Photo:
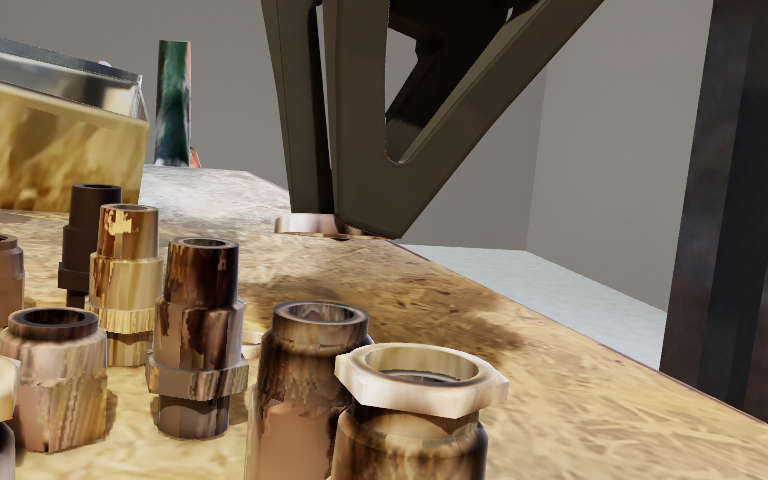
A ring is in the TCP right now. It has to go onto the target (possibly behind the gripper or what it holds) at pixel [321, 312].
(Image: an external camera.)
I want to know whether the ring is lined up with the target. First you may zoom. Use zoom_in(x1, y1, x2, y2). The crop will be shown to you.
zoom_in(220, 170, 410, 360)
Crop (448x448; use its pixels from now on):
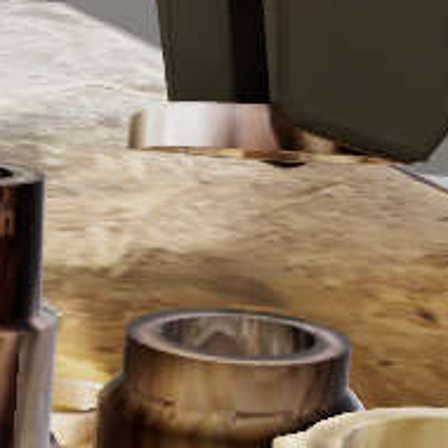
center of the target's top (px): (238, 335)
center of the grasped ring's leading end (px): (276, 155)
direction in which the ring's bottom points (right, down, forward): [-0.05, 1.00, -0.04]
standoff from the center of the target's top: 16.5 mm
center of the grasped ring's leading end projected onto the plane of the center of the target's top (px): (261, 326)
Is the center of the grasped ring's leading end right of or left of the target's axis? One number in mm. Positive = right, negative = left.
2.1
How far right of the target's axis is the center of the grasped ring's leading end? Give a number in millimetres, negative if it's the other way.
2.1
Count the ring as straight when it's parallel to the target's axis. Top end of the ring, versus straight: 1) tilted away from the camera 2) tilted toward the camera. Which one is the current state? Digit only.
1
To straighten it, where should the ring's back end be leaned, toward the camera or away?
It should be leaned toward the camera.
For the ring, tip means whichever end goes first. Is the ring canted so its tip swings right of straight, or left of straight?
Right
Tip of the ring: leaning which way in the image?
Right
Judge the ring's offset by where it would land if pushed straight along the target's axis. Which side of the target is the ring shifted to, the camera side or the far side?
The far side, 4.3 mm.
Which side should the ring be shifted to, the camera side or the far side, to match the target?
The camera side, 4.3 mm.
